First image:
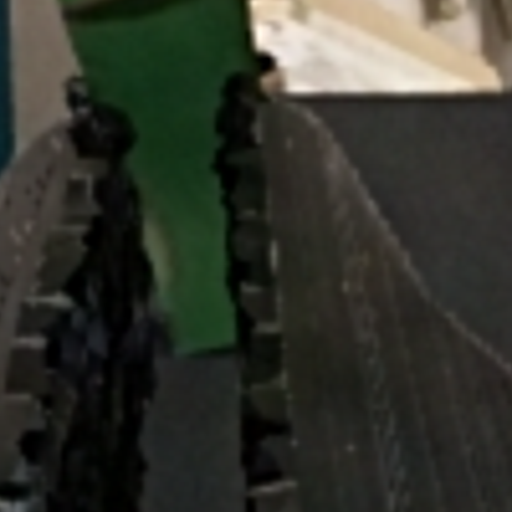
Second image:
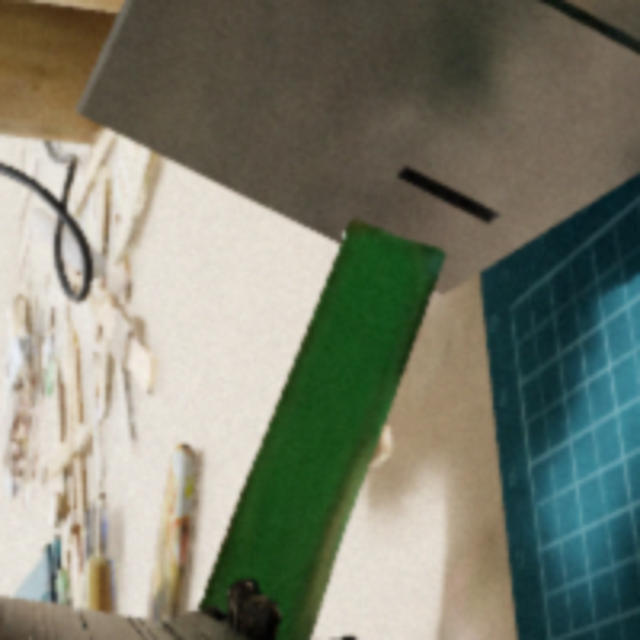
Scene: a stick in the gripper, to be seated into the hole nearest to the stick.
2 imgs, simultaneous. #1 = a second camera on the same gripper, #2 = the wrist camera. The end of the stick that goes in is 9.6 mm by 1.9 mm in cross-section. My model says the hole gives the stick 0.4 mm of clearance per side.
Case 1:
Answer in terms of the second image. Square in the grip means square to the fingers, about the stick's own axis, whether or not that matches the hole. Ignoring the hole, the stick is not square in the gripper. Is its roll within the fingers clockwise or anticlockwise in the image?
Anticlockwise
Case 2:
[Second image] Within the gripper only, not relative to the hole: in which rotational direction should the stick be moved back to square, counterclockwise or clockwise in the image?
Clockwise
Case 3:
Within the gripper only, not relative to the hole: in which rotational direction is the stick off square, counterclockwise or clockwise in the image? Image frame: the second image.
Counterclockwise
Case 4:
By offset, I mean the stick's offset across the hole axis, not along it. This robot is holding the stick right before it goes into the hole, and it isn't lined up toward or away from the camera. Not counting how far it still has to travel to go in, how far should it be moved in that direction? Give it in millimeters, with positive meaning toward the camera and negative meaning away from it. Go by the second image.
-2 mm
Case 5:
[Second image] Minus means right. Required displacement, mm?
-3 mm
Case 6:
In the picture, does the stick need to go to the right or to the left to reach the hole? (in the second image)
It needs to go to the right.
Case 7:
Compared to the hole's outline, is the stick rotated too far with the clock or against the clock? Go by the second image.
against
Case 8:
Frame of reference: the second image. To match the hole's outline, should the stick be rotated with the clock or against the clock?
with
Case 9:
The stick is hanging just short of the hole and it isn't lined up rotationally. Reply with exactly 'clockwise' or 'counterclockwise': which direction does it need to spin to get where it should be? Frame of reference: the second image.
clockwise
